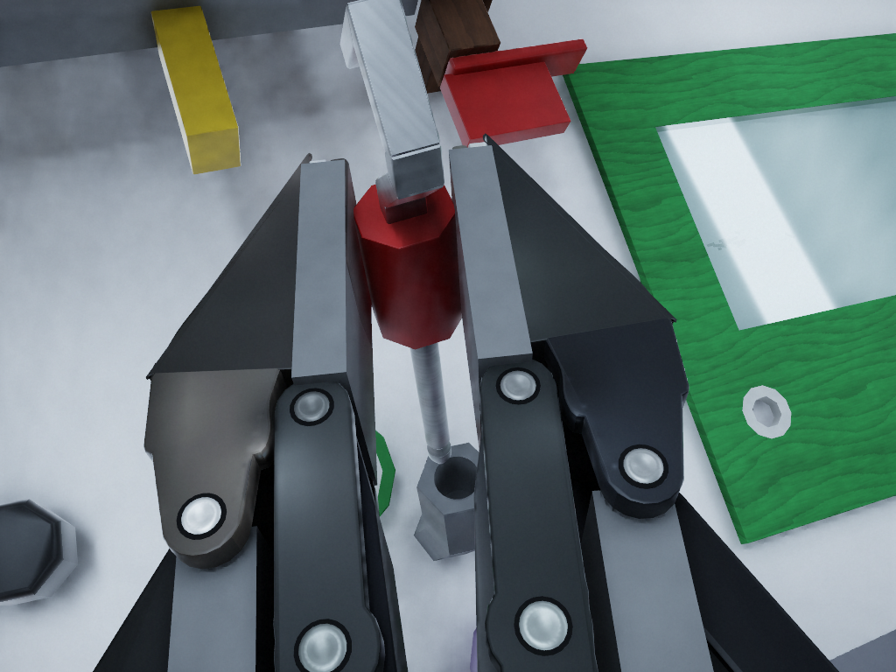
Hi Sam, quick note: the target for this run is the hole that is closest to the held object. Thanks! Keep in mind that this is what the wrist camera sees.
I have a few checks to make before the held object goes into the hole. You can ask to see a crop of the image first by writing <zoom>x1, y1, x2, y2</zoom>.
<zoom>350, 370, 530, 550</zoom>
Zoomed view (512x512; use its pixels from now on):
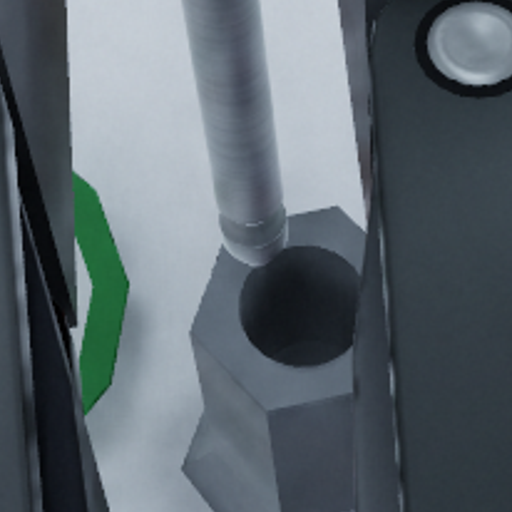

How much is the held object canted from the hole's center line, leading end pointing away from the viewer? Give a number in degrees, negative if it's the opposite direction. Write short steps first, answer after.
If it were straight, the held object would be seen about 25° from end-on
It's seen about 29° from end-on
Its tail end leans 29 - 25 = 4° away from the viewer, so its leading end points toward the viewer
=> -4

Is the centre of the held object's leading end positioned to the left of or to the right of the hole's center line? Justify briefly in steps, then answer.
Leading end at (258, 255), hole at (303, 305)
Gap along the axis ≈ 11.0 mm
Pushed straight in, it lands at (265, 312)
Its miss has a component of 38.2 px to the left
Scale that way ≈ 12.48 px/mm
Offset = 38.2 / 12.48 = 3.1 mm
=> left

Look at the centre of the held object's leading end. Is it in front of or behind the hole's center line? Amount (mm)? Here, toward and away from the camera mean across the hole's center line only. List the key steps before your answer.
Leading end at (258, 255), hole at (303, 305)
Gap along the axis ≈ 11.0 mm
Pushed straight in, it lands at (265, 312)
Its miss has a component of 2.9 px toward the viewer
Scale that way ≈ 11.67 px/mm
Offset = 2.9 / 11.67 = 0.2 mm
=> 0.2 mm in front
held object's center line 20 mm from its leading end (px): (237, 115)
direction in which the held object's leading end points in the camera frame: [0.06, 0.61, 0.79]
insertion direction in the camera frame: [0.05, 0.55, 0.83]
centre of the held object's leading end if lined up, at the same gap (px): (298, 247)
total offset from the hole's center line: 3.1 mm
